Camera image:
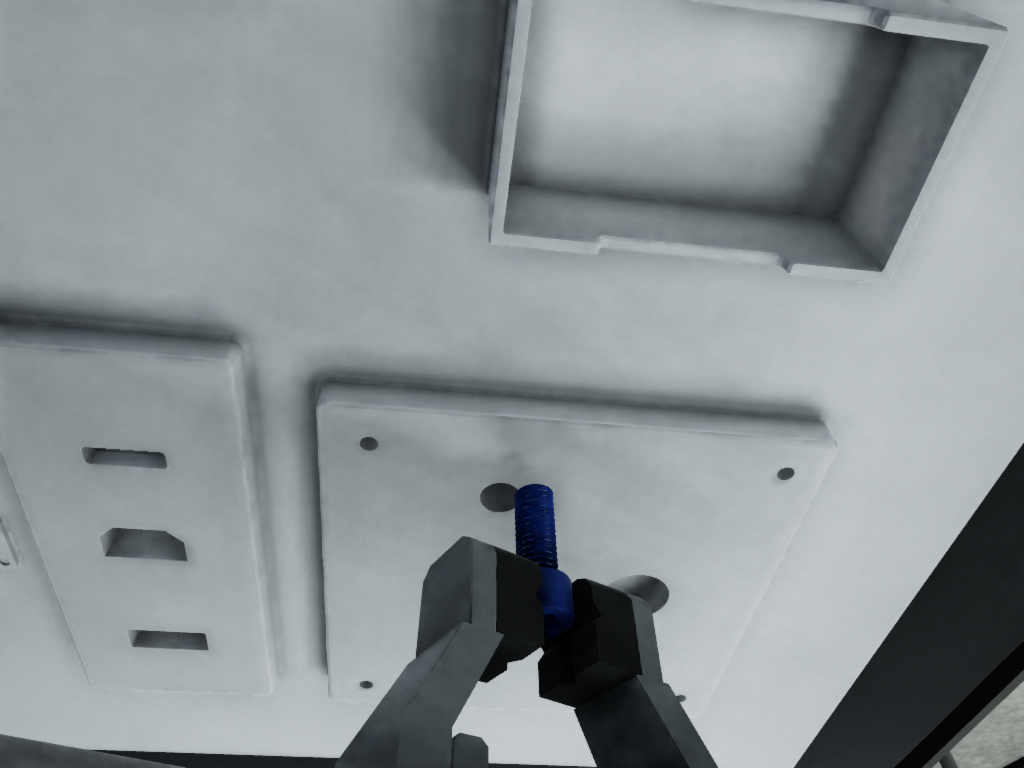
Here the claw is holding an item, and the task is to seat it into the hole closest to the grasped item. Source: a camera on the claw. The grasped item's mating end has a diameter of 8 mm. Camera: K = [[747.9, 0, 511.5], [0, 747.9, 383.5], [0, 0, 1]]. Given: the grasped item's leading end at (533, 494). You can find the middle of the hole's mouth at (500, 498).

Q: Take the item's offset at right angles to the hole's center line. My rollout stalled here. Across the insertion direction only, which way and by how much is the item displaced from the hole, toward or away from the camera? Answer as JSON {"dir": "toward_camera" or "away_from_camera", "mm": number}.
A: {"dir": "toward_camera", "mm": 8.2}
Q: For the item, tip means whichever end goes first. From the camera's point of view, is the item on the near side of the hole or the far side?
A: The near side.
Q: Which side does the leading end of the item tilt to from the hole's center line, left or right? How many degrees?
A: 1° right
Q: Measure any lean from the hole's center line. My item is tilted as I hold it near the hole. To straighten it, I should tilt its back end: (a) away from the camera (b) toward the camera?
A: b
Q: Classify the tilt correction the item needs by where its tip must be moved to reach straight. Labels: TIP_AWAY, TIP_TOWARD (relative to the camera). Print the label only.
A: TIP_AWAY
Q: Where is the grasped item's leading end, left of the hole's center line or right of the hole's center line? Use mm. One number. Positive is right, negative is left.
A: 7.2
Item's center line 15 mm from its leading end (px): (536, 558)
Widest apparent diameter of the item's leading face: 39 px
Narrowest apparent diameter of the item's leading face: 23 px
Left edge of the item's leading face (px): (514, 495)
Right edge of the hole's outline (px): (520, 497)
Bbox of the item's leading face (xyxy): [514, 482, 553, 505]
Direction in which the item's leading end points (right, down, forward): [-0.02, -0.72, 0.69]
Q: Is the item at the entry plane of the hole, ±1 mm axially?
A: No
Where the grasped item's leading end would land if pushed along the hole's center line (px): (531, 469)
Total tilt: 9°
